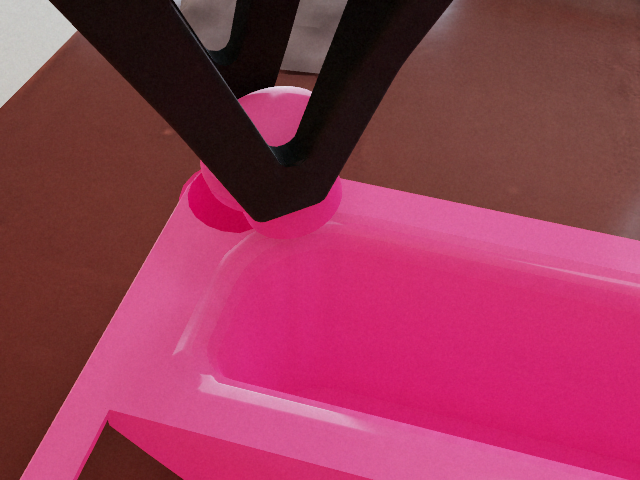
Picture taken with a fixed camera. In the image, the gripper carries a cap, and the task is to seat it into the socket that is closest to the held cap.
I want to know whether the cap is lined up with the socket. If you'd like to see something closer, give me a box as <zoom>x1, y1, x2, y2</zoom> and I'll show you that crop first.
<zoom>80, 20, 440, 380</zoom>
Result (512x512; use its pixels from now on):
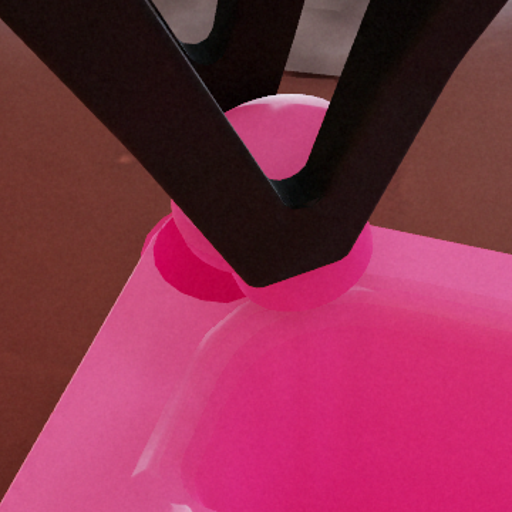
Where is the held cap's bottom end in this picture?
(302, 253)
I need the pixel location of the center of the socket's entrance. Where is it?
(229, 249)
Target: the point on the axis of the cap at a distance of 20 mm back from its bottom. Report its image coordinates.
(265, 163)
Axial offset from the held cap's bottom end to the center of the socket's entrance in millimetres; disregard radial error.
5 mm
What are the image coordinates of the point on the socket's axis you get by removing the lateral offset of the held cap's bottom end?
(228, 226)
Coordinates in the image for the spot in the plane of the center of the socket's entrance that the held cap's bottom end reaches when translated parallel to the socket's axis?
(302, 275)
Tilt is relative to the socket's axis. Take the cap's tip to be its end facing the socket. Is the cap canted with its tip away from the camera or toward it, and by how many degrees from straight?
Tip away from the camera, 7°
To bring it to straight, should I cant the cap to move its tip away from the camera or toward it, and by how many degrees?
Tip toward the camera, 7°
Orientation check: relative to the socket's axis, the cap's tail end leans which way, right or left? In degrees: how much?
left, 17 deg
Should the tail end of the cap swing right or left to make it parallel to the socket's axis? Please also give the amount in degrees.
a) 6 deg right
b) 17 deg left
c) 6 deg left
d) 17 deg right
d
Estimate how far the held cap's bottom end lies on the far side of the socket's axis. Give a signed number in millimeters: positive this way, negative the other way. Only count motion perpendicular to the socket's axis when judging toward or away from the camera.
-6
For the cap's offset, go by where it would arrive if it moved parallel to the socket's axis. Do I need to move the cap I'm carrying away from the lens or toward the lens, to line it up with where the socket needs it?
I need to move it away from the lens.
